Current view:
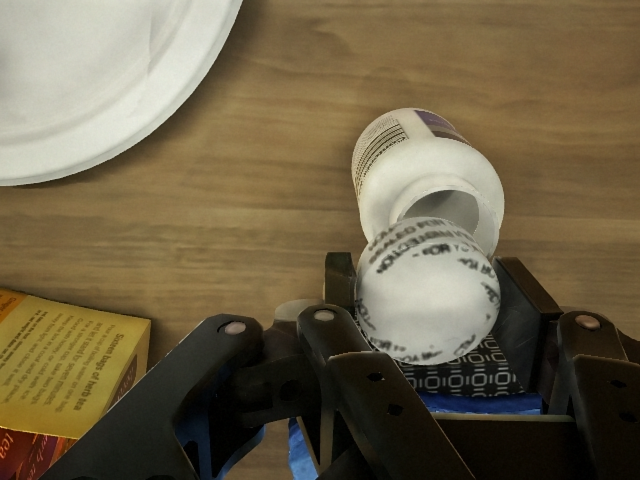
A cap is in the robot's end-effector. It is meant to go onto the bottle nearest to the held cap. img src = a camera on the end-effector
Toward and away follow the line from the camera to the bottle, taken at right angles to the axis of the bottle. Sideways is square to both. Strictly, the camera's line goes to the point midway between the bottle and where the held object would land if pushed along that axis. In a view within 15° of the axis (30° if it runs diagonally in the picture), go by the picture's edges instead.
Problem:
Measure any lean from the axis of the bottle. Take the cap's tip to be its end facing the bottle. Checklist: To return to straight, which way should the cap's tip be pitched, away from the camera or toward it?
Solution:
The tip should be pitched 3° away from the camera.
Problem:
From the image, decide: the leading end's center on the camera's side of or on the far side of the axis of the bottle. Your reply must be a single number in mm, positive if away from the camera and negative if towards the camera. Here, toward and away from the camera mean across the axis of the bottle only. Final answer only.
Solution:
6.8
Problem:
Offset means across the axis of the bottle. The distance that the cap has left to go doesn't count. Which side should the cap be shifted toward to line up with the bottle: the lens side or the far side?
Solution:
the lens side
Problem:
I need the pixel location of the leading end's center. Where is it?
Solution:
(420, 275)
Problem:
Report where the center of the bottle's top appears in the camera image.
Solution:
(445, 236)
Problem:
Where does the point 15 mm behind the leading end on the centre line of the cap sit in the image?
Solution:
(429, 302)
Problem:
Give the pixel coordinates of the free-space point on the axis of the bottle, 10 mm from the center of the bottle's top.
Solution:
(453, 250)
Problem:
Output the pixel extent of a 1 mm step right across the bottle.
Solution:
3.5
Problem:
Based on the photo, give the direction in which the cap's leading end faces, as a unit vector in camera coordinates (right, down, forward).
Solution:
[0.00, -0.43, 0.90]
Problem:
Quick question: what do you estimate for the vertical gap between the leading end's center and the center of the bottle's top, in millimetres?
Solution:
3.0 mm
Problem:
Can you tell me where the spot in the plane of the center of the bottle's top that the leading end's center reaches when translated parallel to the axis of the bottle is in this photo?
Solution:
(419, 270)
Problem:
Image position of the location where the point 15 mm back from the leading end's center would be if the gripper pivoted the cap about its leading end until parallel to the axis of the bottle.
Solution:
(429, 299)
